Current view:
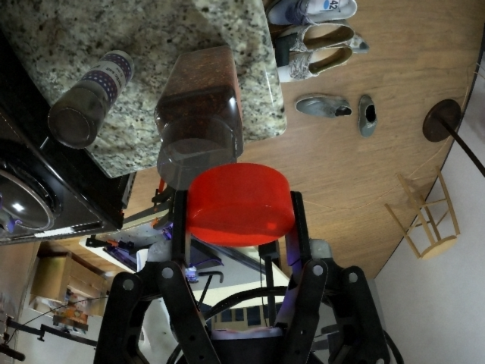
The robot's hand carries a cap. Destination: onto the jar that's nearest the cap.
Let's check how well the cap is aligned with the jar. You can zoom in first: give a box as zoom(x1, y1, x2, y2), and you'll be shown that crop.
zoom(120, 30, 410, 320)
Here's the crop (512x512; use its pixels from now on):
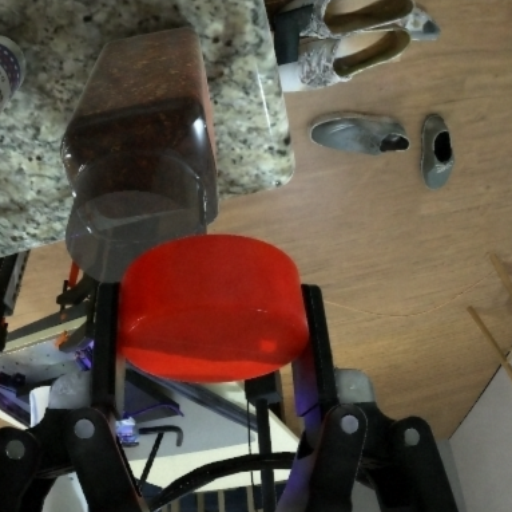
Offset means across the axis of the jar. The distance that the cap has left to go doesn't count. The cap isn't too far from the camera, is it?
No, it isn't.
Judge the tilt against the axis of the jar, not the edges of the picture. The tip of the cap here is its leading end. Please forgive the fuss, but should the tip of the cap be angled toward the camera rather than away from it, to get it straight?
No
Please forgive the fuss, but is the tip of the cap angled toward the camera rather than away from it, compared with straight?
Yes
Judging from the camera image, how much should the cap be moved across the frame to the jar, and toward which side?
25.1 mm toward the left
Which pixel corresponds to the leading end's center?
[210, 287]
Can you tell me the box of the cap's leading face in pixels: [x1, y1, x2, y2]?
[122, 230, 298, 327]
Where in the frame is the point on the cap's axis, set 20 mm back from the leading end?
[213, 345]
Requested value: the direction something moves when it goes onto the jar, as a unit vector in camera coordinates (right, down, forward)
[-0.05, -0.76, 0.65]
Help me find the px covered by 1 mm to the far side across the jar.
2.0
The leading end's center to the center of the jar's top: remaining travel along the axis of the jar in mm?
19.8 mm
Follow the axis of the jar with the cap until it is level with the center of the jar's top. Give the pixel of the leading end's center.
[208, 242]
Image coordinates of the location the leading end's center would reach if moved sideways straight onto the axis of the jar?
[131, 292]
